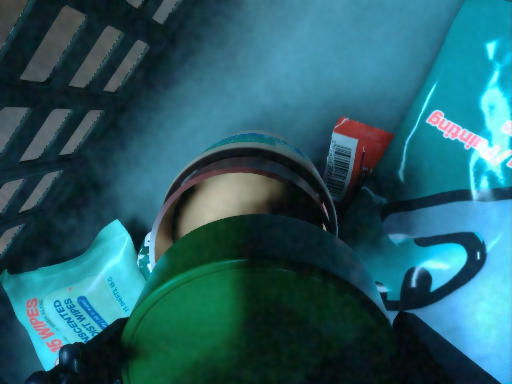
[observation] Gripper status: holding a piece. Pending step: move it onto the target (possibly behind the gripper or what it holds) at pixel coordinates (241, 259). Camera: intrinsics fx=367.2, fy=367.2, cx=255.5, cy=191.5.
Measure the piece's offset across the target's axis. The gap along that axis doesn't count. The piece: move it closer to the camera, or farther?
Closer
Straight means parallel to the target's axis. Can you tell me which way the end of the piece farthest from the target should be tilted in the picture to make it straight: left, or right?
Left
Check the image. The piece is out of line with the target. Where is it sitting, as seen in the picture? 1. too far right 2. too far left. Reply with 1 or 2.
1
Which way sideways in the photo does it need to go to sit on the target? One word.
left
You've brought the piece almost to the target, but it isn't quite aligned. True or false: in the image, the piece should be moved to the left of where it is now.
True
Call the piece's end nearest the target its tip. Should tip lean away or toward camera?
away
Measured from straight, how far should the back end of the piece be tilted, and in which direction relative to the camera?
6°, toward the camera
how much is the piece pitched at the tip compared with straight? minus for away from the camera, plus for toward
+6°
